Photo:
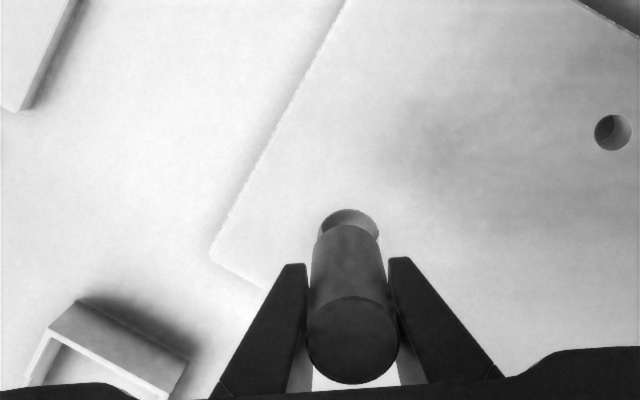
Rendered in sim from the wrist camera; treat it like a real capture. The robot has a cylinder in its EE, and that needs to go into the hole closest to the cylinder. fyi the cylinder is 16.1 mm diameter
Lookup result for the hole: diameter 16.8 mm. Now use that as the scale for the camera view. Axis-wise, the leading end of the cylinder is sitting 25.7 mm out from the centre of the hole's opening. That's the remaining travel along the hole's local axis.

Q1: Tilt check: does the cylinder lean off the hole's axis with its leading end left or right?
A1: left
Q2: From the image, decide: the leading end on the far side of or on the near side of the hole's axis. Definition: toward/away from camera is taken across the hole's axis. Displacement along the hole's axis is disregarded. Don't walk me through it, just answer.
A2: near side
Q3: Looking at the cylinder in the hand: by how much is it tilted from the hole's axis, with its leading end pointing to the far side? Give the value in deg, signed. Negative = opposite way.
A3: 1
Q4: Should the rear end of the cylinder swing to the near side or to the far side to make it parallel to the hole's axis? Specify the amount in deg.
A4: 1° to the far side
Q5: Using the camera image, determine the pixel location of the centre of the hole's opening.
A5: (348, 239)
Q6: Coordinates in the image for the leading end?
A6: (346, 257)
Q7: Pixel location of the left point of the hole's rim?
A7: (317, 235)
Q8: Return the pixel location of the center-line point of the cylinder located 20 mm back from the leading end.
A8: (348, 285)
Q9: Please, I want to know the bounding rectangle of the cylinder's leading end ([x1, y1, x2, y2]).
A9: [312, 224, 380, 290]
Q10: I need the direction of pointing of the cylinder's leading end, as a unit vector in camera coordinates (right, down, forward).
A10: [0.01, -0.22, 0.98]
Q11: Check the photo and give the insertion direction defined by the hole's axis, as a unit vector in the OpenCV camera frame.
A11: [0.08, -0.23, 0.97]
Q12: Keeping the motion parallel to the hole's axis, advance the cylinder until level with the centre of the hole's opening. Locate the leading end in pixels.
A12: (350, 228)
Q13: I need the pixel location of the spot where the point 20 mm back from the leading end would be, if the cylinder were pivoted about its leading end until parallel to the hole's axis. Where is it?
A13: (342, 286)
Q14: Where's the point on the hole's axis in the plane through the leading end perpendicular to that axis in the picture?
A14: (344, 270)
